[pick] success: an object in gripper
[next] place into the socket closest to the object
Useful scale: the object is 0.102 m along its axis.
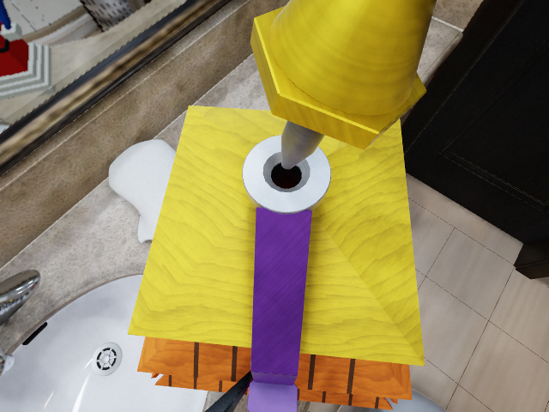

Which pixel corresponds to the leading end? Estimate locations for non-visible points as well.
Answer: [286, 164]

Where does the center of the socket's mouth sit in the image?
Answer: [286, 171]

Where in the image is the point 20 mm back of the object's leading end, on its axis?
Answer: [309, 121]

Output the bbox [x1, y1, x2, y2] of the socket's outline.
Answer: [264, 152, 308, 190]

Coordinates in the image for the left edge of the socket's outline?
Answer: [264, 169]

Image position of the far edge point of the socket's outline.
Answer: [287, 152]

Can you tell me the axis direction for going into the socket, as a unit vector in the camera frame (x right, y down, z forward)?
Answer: [0.01, 0.38, 0.93]

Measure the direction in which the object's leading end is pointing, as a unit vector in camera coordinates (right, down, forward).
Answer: [-0.23, 0.38, 0.89]

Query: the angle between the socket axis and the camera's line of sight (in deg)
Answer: 29.6

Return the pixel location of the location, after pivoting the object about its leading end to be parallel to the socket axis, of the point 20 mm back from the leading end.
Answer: [289, 120]

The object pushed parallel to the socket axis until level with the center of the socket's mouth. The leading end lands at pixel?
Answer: [286, 176]

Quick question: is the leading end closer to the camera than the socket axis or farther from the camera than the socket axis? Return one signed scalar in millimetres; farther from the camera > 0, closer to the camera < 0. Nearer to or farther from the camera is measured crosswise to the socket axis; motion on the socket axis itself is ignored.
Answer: -1.9

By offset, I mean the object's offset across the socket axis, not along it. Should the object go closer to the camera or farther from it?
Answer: Farther

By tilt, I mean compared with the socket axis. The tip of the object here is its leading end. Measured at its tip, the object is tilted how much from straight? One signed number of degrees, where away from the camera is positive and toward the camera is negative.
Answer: -2.0°

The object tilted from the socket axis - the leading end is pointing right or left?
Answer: left

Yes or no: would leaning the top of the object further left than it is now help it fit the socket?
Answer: yes
